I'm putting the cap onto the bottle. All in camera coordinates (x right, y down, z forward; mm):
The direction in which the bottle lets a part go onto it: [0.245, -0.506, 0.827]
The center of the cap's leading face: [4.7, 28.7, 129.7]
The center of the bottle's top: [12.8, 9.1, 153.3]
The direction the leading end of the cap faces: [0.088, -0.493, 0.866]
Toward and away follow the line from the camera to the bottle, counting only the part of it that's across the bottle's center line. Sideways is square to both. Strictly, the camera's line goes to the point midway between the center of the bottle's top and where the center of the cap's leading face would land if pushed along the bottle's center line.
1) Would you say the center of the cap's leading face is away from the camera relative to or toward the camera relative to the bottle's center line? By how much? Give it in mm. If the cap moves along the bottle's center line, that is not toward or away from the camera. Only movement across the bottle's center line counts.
Away, 4 mm
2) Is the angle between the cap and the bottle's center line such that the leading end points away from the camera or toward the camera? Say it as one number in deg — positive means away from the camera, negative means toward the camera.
4
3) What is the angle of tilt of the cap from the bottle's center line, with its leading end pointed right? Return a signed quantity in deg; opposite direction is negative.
-9
